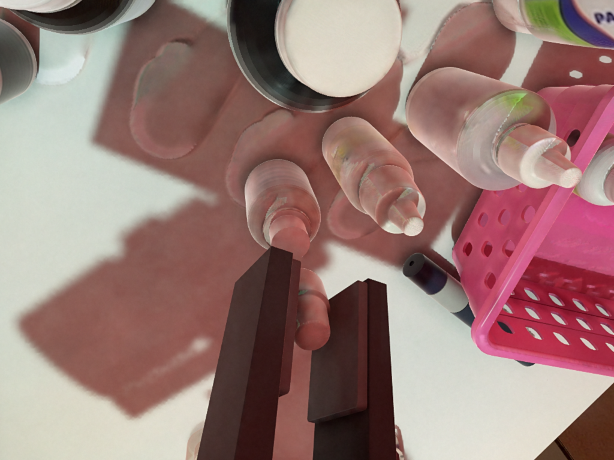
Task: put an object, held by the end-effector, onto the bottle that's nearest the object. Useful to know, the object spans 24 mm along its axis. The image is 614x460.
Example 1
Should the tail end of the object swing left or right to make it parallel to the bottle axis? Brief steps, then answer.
Leading end at (294, 294)
20 mm back along its center line: (309, 328)
If it were straight, that would be at (302, 334)
The difference has a component of 7.7 px right
At about 3.49 px/mm, that's 7.7 / 3.49 = 2.2 mm
Its tail end leans asin(2.2 / 20) = 6° that way, so its leading end points left
Final answer: Left
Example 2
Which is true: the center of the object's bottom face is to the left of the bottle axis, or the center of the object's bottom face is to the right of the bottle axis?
Left
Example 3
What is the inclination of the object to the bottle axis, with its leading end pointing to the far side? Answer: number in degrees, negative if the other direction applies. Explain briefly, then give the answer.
Leading end at (294, 294)
20 mm back along its center line: (309, 328)
If it were straight, that would be at (302, 334)
The difference has a component of 3.6 px to the near side
At about 2.71 px/mm, that's 3.6 / 2.71 = 1.3 mm
Its tail end leans asin(1.3 / 20) = 4° that way, so its leading end points to the far side
Final answer: +4
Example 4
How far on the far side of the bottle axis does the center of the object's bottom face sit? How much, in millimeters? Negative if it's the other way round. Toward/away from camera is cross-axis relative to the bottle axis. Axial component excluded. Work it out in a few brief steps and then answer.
Leading end at (294, 294), bottle at (290, 244)
Gap along the axis ≈ 24.2 mm
Pushed straight on, it lands at (286, 256)
Its miss has a component of 11.3 px to the far side
Scale that way ≈ 2.34 px/mm
Offset = 11.3 / 2.34 = 4.8 mm
Final answer: +4.8
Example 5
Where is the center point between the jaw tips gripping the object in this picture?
(308, 285)
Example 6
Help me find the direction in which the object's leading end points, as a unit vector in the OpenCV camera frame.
[-0.24, -0.37, 0.90]
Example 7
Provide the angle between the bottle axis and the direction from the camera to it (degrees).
30
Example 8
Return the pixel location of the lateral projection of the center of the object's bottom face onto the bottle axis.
(299, 280)
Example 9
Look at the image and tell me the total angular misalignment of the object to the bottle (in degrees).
7
